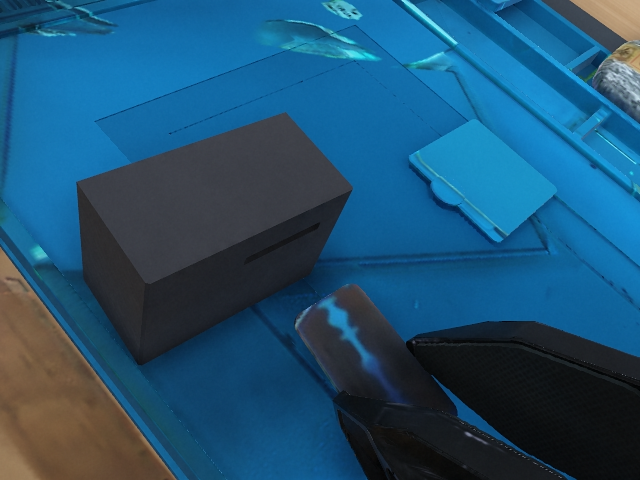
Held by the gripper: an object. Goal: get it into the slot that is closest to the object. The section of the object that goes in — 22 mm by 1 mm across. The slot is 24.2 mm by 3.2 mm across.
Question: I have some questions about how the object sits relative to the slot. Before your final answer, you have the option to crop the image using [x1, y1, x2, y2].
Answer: [140, 170, 450, 480]
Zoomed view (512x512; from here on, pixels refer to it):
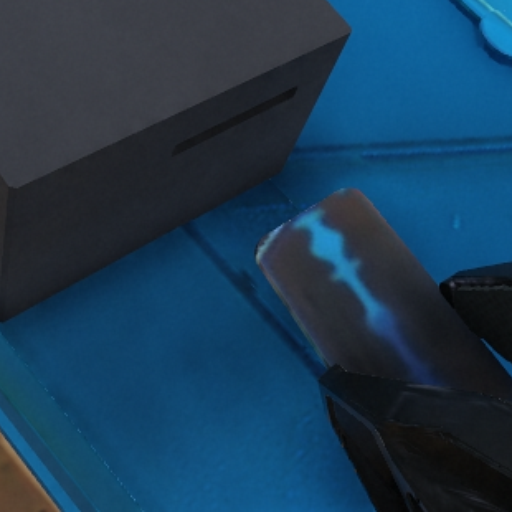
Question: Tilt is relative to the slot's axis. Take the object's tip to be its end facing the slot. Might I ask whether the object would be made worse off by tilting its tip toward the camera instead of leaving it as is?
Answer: Yes
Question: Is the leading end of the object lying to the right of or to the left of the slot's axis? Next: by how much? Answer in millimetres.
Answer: 1 mm left
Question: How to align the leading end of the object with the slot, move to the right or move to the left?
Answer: right
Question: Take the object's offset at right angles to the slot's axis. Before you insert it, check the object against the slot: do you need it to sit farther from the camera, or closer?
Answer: Farther
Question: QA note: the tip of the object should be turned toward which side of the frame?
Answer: Left
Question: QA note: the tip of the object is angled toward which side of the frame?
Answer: Right
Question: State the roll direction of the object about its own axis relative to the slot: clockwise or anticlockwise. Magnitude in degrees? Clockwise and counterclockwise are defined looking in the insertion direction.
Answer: 1° anticlockwise
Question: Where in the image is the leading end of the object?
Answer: [302, 211]
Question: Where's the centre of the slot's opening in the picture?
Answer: [237, 119]
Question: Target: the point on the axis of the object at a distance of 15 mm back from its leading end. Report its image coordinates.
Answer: [365, 299]
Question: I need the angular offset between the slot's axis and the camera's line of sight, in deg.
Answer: 69
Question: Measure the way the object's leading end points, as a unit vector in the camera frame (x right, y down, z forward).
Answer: [-0.58, -0.78, 0.24]
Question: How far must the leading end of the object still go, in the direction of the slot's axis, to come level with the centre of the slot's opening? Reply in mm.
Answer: 19 mm
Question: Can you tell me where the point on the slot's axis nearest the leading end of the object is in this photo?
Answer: [312, 213]
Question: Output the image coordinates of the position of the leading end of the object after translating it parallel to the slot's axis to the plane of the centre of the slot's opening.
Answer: [224, 115]
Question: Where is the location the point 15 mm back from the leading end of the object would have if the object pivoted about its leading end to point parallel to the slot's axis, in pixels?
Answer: [369, 294]
